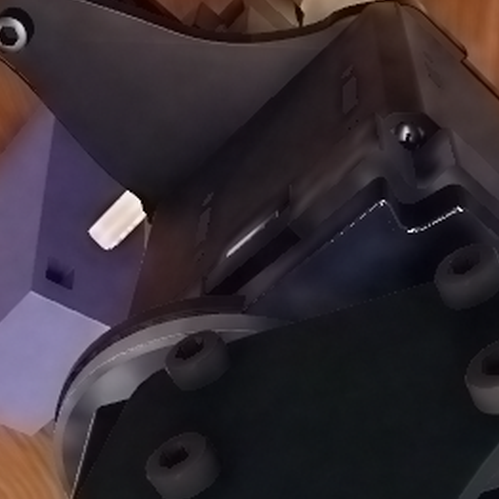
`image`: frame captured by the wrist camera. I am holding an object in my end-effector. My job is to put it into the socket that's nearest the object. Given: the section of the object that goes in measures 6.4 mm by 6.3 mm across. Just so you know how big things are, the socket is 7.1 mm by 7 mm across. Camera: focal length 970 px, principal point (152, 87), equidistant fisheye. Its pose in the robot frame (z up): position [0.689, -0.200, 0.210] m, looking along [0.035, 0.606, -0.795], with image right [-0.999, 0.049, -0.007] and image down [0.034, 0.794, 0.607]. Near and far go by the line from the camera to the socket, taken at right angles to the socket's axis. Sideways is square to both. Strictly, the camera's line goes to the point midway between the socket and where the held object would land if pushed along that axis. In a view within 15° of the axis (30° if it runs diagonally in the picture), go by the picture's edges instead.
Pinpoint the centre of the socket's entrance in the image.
(60, 272)
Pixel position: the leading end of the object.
(102, 238)
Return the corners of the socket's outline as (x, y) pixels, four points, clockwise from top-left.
(48, 254), (74, 267), (72, 290), (45, 278)
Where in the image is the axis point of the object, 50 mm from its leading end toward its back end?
(248, 86)
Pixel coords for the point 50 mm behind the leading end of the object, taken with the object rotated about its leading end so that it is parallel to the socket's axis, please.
(242, 94)
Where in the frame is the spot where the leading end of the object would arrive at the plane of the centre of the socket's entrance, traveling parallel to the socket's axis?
(78, 261)
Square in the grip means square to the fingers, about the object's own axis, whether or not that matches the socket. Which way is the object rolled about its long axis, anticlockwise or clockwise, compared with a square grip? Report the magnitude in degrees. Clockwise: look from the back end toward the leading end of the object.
clockwise, 21°
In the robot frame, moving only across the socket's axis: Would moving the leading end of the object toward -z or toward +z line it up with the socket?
+z
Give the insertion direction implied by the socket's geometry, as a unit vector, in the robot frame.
[0.62, 0.79, 0.00]
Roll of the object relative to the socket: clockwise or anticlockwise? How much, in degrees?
clockwise, 34°
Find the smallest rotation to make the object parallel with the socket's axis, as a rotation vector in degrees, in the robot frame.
[-4, 3, 2]
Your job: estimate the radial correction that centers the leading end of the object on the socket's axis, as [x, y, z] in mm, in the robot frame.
[3.5, -2.8, 5.7]
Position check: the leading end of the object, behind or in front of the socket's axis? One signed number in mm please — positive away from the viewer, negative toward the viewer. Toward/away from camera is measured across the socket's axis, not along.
7
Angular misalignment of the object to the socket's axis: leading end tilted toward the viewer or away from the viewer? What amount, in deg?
toward, 5°
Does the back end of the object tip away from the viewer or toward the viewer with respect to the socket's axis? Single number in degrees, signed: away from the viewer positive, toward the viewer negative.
5
